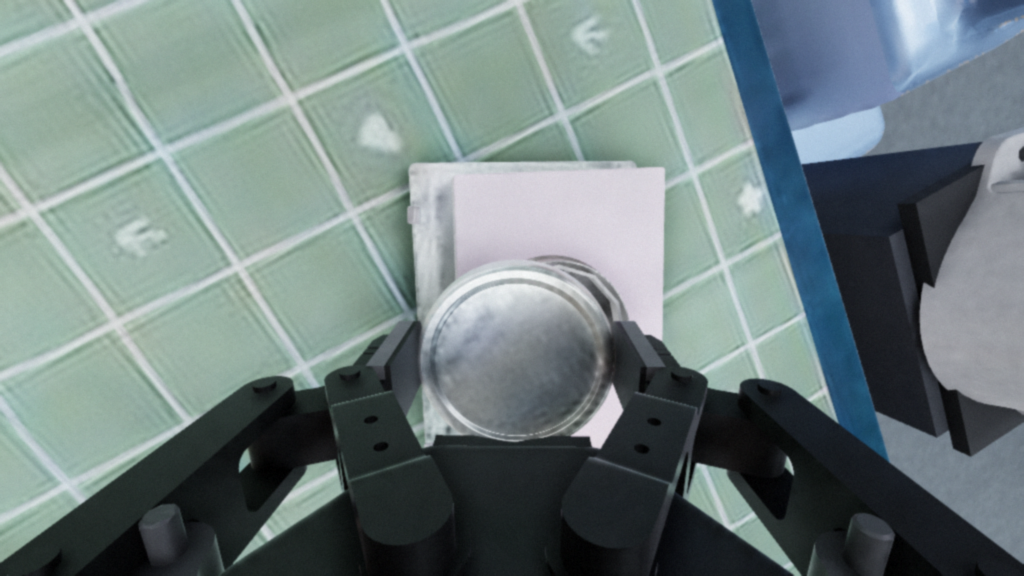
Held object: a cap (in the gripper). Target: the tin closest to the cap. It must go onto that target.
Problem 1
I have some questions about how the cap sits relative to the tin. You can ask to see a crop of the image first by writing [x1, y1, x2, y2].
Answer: [330, 140, 720, 530]
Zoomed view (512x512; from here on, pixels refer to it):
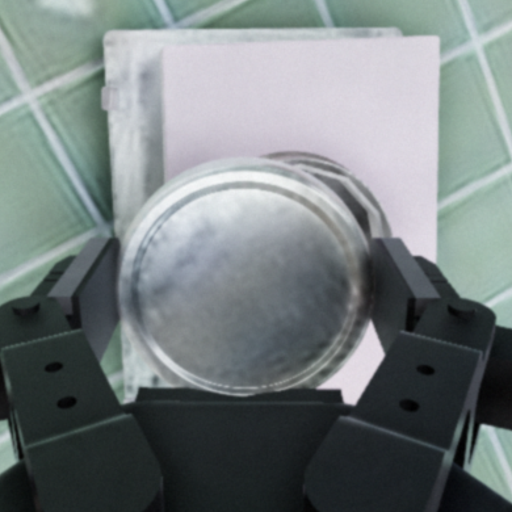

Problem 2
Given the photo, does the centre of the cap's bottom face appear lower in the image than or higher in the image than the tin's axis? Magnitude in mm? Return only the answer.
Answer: higher, 1.3 mm

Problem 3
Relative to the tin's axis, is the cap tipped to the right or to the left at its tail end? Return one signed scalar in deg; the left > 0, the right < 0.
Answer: 13

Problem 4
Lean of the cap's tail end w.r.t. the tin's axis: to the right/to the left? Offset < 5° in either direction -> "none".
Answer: left

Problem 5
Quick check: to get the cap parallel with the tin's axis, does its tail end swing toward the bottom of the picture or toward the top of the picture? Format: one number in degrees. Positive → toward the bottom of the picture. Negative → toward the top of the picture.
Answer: -3

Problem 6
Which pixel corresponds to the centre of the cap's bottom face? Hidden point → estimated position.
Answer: (244, 279)

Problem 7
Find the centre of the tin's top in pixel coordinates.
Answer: (296, 263)

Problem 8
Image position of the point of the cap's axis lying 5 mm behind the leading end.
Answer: (244, 286)

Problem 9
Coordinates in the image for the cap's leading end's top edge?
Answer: (244, 156)

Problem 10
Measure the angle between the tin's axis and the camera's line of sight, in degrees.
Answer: 24°

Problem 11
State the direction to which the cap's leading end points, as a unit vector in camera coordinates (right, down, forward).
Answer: [0.02, -0.23, 0.97]

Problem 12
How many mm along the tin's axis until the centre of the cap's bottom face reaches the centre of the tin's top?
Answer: 15.3 mm

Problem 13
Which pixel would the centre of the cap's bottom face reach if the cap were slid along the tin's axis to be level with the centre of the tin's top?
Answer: (233, 263)

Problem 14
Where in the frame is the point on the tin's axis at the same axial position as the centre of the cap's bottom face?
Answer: (313, 279)
